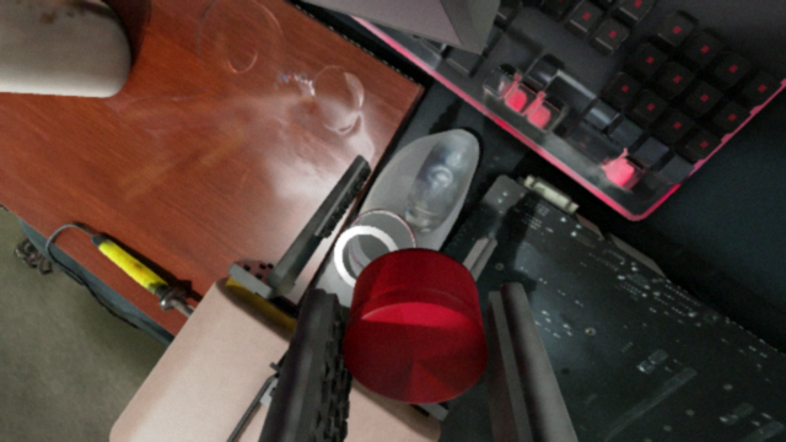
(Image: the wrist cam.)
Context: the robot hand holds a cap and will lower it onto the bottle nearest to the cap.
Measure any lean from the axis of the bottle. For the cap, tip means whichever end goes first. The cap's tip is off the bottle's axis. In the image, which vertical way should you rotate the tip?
Down

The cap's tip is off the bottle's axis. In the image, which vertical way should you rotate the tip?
Down

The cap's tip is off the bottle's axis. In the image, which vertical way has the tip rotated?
Up

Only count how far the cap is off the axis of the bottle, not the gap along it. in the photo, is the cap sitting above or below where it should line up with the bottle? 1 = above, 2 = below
1

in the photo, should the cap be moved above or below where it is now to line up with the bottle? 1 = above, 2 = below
2

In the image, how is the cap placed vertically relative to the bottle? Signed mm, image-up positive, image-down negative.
+5.2 mm

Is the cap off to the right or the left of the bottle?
It's off to the right.

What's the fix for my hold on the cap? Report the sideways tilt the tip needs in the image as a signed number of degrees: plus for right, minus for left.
12°

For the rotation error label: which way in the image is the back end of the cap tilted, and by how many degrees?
Right, 12°

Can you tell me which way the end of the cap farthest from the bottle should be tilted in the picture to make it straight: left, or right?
Left
